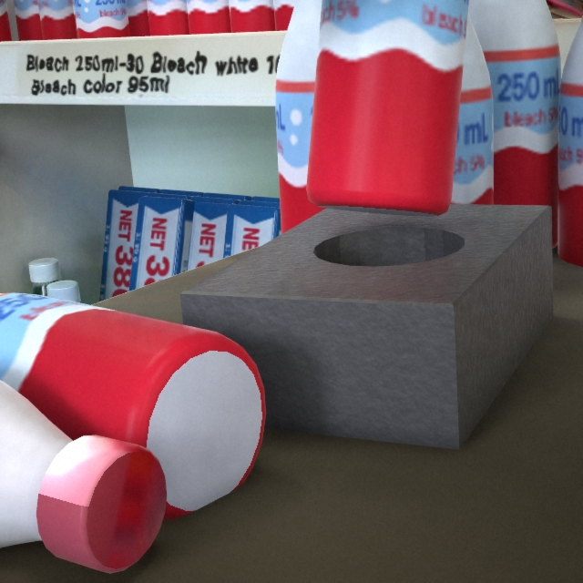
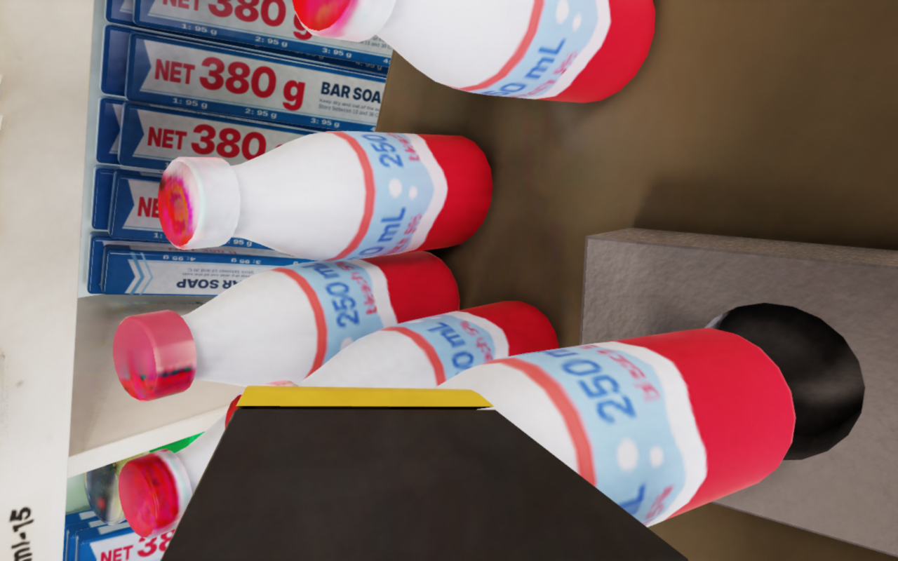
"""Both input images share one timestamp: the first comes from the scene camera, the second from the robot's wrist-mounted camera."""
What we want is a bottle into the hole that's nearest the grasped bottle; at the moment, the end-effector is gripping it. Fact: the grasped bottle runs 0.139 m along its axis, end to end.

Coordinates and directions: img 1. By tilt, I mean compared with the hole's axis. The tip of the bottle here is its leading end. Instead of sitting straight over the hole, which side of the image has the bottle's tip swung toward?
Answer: Left

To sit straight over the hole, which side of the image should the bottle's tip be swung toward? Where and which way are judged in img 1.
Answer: Right

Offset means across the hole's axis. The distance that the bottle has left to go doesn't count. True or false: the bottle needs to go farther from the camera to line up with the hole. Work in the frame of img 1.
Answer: False

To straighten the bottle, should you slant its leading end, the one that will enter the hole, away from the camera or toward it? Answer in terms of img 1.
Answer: away

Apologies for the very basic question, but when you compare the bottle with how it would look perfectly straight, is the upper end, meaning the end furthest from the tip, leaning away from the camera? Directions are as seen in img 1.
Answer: Yes

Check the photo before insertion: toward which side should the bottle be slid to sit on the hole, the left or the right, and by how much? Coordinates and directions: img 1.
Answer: The right, 2.9 mm

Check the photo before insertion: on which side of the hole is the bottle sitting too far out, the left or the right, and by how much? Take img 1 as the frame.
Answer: The left, 2.9 mm

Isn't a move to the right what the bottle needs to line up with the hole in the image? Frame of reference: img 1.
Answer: Yes
